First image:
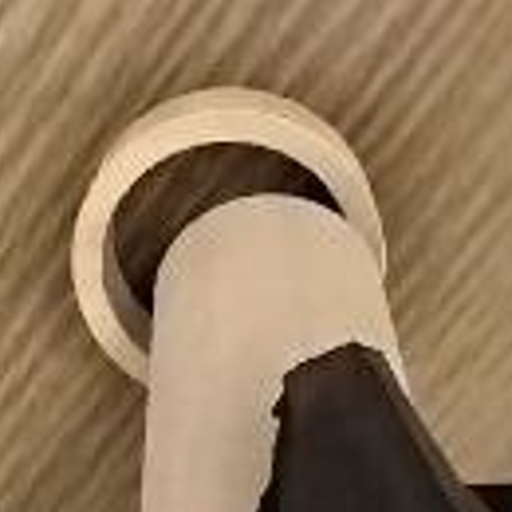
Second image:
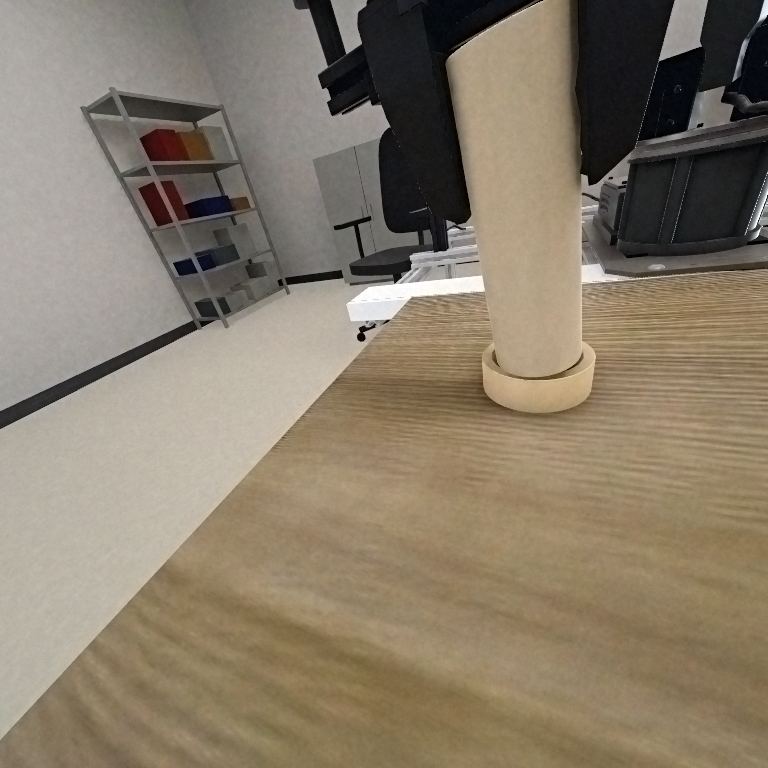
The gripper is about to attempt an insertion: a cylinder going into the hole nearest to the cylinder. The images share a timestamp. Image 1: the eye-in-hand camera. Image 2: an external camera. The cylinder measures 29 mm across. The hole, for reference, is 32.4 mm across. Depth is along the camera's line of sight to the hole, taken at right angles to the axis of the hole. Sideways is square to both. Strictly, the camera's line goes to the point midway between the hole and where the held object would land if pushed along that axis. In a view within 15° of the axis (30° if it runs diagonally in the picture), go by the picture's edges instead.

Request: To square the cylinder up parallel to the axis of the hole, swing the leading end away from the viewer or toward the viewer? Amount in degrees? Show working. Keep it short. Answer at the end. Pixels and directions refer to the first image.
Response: If it were straight, the cylinder would be seen about 20° from end-on
It's seen about 29° from end-on
Its rear end leans 29 - 20 = 9° away from the viewer, so its leading end points toward the viewer
=> away, 9°
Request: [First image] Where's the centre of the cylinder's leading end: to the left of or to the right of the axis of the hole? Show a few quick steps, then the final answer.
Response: Leading end at (267, 298), hole at (227, 268)
Gap along the axis ≈ 2.9 mm
Pushed straight in, it lands at (267, 291)
Its miss has a component of 39.7 px to the right
Scale that way ≈ 7.67 px/mm
Offset = 39.7 / 7.67 = 5.2 mm
=> right
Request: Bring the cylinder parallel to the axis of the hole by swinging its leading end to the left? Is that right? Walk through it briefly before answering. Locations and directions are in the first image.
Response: Leading end at (267, 298)
20 mm back along its center line: (274, 381)
If it were straight, that would be at (269, 358)
The difference has a component of 5.6 px to the right
At about 8.72 px/mm, that's 5.6 / 8.72 = 0.6 mm
Its rear end leans asin(0.6 / 20) = 2° that way, so its leading end points to the left
=> no
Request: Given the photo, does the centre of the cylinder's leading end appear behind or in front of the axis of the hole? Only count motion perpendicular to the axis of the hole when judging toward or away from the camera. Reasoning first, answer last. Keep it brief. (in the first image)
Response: The first image: leading end at (267, 298), hole at (227, 268)
The second image: leading end at (536, 354), hole at (535, 353)
Let g be the gap along the axis, d the offset away from the first image's camera, and s the offset to the right in the first image
s ≈ 5.2 mm
In the first image it looks 3.6 mm out along the axis: 0.32 g + 0.95 d - 0.05 s = 3.6
In the second image it looks -0.2 mm out along the axis: 0.88 g - 0.28 d - 0.37 s = -0.2
Solving: g = 2.9 mm, d = 3.1 mm
=> behind
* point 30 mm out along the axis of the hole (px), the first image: (223, 356)
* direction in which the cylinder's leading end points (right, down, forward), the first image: [0.01, -0.57, 0.82]
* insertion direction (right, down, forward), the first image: [0.04, -0.44, 0.90]
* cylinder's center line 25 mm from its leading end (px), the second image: (531, 293)
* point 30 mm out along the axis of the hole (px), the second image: (538, 278)
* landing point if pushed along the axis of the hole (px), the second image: (536, 360)
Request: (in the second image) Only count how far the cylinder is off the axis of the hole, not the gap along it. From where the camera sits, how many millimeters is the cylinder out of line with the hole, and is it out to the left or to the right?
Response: 0.6 mm, to the right
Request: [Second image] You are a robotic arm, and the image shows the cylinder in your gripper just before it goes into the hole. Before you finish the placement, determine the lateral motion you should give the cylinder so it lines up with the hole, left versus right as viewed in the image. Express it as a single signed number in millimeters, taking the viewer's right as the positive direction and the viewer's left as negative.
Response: -0.6 mm
